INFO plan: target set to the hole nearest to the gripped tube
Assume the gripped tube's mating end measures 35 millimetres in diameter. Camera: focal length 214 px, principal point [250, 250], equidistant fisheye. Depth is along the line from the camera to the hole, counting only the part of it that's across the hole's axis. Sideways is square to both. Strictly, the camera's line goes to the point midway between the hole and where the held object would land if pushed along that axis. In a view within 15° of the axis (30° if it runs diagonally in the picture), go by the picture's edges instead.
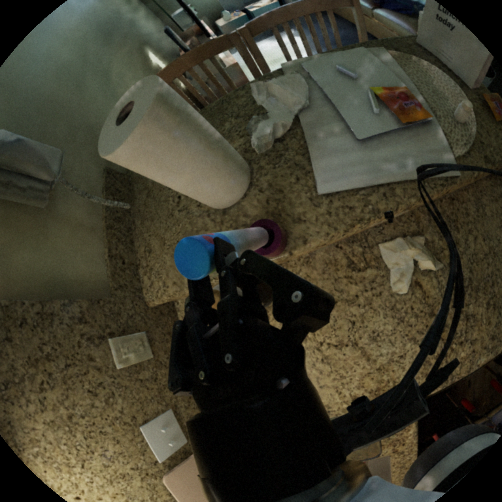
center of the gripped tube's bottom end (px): [259, 236]
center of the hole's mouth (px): [263, 236]
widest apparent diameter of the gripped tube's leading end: 20 px
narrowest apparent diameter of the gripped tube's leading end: 19 px
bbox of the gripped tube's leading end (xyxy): [249, 226, 268, 246]
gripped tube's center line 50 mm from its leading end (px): [250, 239]
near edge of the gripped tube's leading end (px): [268, 240]
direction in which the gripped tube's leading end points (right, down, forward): [0.28, -0.15, 0.95]
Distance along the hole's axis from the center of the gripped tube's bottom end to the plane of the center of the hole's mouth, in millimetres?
Can't tell exactly at this size: roughly 0 to 27 mm. A closer look would settle it.
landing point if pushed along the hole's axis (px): [260, 237]
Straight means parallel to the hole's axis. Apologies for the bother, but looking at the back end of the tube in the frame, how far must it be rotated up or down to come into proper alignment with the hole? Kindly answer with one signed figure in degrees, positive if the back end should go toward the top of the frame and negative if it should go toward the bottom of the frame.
+10.4°
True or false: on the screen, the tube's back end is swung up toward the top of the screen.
False
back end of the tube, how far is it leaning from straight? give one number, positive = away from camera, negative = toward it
-11.9°
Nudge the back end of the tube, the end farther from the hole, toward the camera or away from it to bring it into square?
Away from it
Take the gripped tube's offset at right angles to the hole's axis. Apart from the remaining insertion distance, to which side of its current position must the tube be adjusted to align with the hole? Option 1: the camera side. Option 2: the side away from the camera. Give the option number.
1
